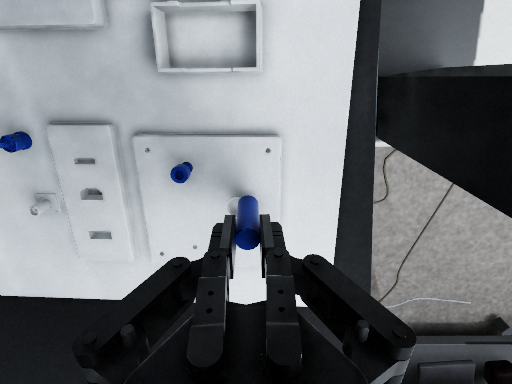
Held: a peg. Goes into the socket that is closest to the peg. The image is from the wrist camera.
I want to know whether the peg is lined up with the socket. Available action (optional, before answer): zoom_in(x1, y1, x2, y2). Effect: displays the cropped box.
zoom_in(190, 160, 290, 260)
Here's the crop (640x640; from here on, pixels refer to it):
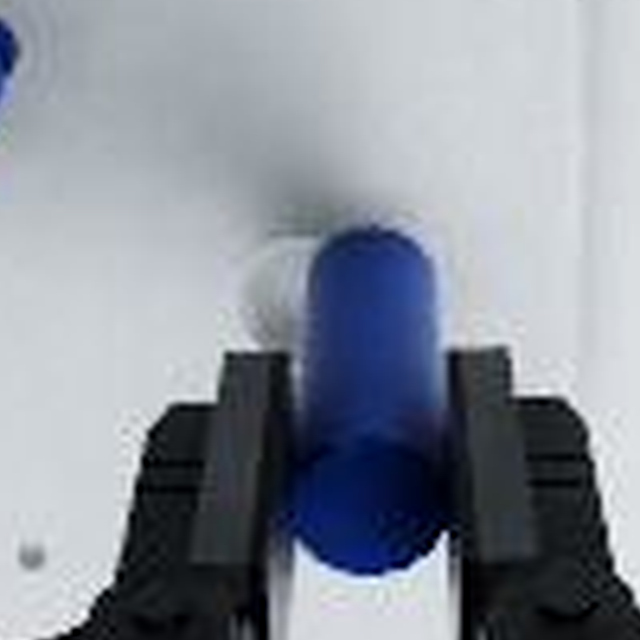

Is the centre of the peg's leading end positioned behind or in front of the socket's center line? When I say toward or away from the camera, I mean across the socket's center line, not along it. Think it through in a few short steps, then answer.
Leading end at (371, 284), socket at (305, 302)
Gap along the axis ≈ 3.3 mm
Pushed straight in, it lands at (374, 273)
Its miss has a component of 44.2 px toward the viewer
Scale that way ≈ 7.44 px/mm
Offset = 44.2 / 7.44 = 5.9 mm
Answer: in front

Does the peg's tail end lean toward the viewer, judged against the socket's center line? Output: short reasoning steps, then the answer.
If it were straight, the peg would be seen about 24° from end-on
It's seen about 27° from end-on
Its tail end leans 27 - 24 = 3° away from the viewer, so its leading end points toward the viewer
Answer: no

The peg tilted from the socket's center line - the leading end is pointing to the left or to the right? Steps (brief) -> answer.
Leading end at (371, 284)
30 mm back along its center line: (369, 411)
If it were straight, that would be at (348, 397)
The difference has a component of 24.5 px to the right
At about 9.42 px/mm, that's 24.5 / 9.42 = 2.6 mm
Its tail end leans asin(2.6 / 30) = 5° that way, so its leading end points to the left
Answer: left

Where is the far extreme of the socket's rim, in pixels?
(290, 363)

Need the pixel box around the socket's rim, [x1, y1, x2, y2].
[235, 238, 374, 364]

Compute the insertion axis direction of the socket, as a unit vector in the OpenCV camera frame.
[0.06, -0.36, 0.93]
